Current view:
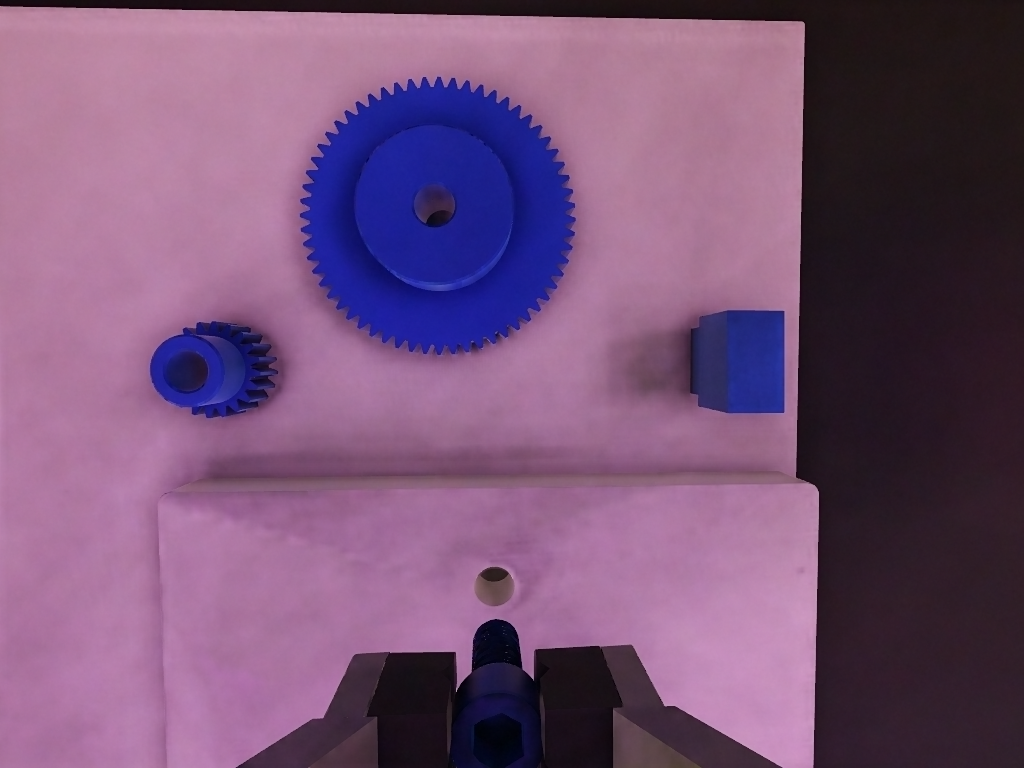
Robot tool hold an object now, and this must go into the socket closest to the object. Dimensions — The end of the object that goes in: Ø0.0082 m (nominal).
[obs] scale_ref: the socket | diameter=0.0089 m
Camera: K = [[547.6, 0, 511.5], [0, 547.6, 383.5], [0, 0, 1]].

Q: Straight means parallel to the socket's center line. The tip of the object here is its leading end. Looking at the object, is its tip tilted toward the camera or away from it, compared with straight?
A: away

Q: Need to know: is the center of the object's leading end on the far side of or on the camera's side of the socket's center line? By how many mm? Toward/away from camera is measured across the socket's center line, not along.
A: Camera's side, 1.7 mm

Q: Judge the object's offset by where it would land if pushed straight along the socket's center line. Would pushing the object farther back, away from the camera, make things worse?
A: No
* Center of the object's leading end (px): [495, 640]
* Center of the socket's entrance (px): [494, 586]
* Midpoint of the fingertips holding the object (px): [495, 690]
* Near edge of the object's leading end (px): [495, 617]
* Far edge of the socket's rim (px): [494, 606]
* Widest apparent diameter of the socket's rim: 40 px
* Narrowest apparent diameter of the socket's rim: 38 px
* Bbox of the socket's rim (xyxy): [474, 567, 514, 605]
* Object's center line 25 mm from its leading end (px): [496, 730]

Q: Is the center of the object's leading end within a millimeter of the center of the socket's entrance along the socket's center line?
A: No
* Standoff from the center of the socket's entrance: 27.1 mm
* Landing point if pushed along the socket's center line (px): [494, 579]
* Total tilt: 2.0 deg
